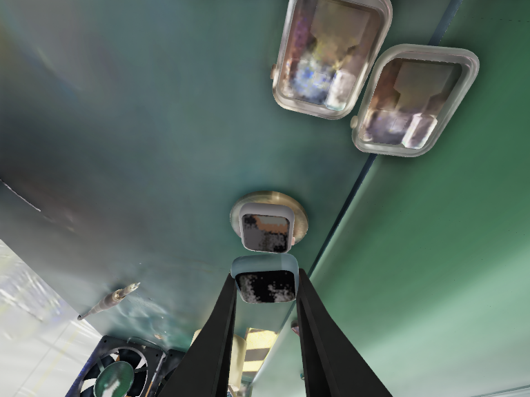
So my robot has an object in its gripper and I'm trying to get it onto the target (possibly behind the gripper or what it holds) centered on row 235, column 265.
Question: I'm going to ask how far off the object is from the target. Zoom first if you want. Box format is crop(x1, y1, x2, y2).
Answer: crop(210, 200, 330, 320)
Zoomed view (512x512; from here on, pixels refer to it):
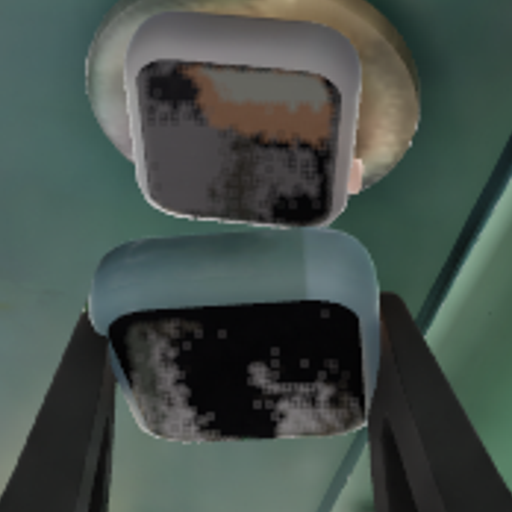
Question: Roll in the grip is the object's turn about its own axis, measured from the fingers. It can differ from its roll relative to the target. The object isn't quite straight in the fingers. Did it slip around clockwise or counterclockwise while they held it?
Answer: It slipped around counterclockwise, 9.6 degrees.
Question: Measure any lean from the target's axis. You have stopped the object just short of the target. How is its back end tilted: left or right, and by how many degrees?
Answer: Right, 7.6°
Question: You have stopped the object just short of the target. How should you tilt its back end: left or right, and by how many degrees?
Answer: Left, 7.6°
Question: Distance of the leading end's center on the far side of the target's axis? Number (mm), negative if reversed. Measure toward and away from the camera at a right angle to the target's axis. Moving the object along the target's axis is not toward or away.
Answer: 3.2
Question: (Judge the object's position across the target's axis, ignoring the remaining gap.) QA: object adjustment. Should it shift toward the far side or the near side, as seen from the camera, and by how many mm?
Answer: Near side, 3.2 mm
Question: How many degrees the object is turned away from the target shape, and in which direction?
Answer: 6.3° counterclockwise
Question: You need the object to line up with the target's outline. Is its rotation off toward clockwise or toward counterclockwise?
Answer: It's off toward counterclockwise.
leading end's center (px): (244, 317)
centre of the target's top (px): (237, 152)
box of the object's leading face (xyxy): [82, 219, 377, 393]
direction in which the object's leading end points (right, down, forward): [0.00, -0.66, 0.75]
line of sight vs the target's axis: 50.5°
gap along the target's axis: 26.4 mm
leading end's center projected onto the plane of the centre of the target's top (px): (265, 170)
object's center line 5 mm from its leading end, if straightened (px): (239, 350)
